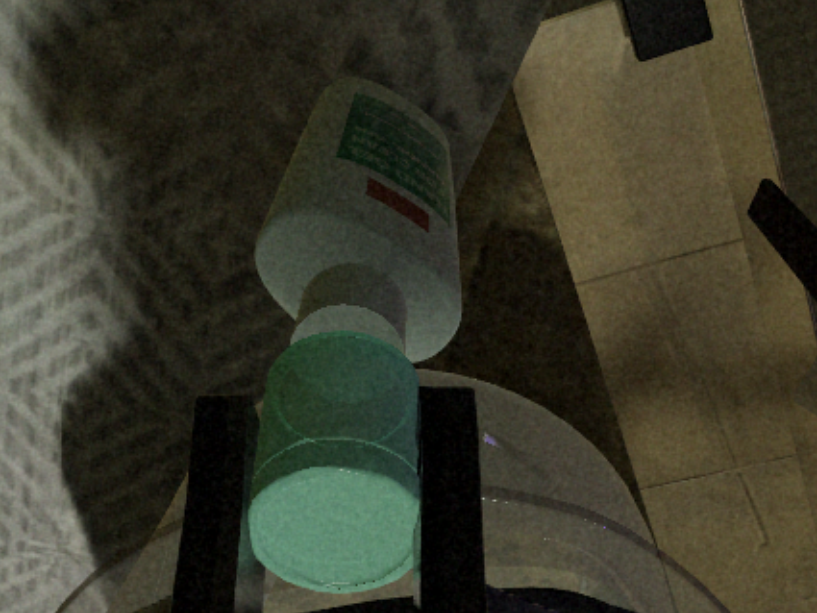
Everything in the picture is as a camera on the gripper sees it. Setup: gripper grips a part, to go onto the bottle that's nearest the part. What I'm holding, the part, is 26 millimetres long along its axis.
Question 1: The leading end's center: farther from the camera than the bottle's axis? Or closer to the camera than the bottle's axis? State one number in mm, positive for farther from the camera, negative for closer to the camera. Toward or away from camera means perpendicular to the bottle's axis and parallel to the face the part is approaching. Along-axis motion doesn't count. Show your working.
Leading end at (343, 390), bottle at (346, 354)
Gap along the axis ≈ 6.4 mm
Pushed straight on, it lands at (346, 364)
Its miss has a component of 10.0 px farther from the camera
Scale that way ≈ 5.57 px/mm
Offset = 10.0 / 5.57 = 1.8 mm
=> +1.8
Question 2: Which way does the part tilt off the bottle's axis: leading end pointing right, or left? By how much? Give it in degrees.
Left, 4 degrees
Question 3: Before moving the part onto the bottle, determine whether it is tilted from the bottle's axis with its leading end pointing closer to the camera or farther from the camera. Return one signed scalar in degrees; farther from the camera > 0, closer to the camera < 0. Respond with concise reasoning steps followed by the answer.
Leading end at (343, 390)
20 mm back along its center line: (338, 498)
If it were straight, that would be at (329, 485)
The difference has a component of 12.4 px farther from the camera
At about 6.29 px/mm, that's 12.4 / 6.29 = 2.0 mm
Its back end leans asin(2.0 / 20) = 6° that way, so its leading end points closer to the camera
=> -6
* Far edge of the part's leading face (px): (334, 446)
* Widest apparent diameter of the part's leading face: 154 px
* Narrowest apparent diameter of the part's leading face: 117 px
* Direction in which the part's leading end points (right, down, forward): [0.03, -0.46, 0.89]
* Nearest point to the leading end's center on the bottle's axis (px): (343, 379)
